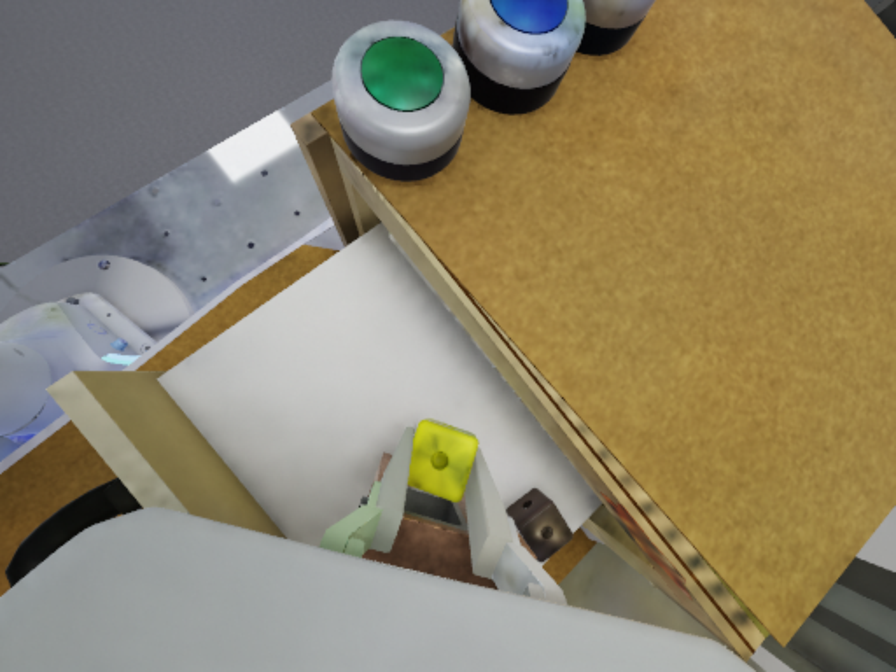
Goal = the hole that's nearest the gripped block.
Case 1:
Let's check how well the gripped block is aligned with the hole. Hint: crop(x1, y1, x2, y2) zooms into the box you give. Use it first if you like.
crop(340, 370, 520, 550)
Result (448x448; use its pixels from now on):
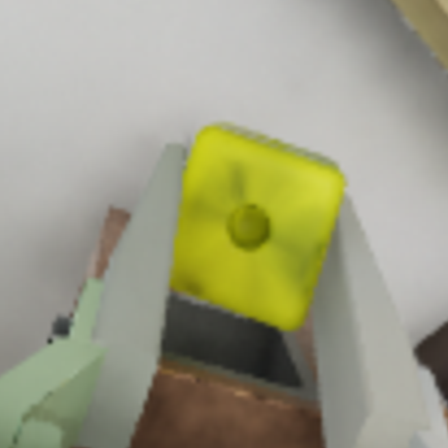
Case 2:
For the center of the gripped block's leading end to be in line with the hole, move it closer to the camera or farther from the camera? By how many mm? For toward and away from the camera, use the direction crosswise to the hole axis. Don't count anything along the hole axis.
Unclear from this view: probably between 6.0 mm closer and 7.0 mm farther. A closer look or another angle would help.
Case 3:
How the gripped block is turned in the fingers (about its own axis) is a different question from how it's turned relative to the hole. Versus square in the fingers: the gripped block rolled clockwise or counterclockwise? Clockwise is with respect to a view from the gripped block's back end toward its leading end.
clockwise
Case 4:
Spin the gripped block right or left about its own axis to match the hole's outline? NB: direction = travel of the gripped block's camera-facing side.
right
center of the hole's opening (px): (215, 334)
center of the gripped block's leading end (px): (228, 291)
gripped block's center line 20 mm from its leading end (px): (256, 205)
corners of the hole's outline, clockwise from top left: (139, 286), (278, 327), (306, 392), (138, 343)
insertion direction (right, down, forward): [-0.31, 0.94, -0.16]
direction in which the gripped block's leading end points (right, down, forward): [-0.32, 0.93, -0.18]
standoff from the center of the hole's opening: 9.7 mm
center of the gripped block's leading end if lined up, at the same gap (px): (229, 291)
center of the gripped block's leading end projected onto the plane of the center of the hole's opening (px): (214, 334)
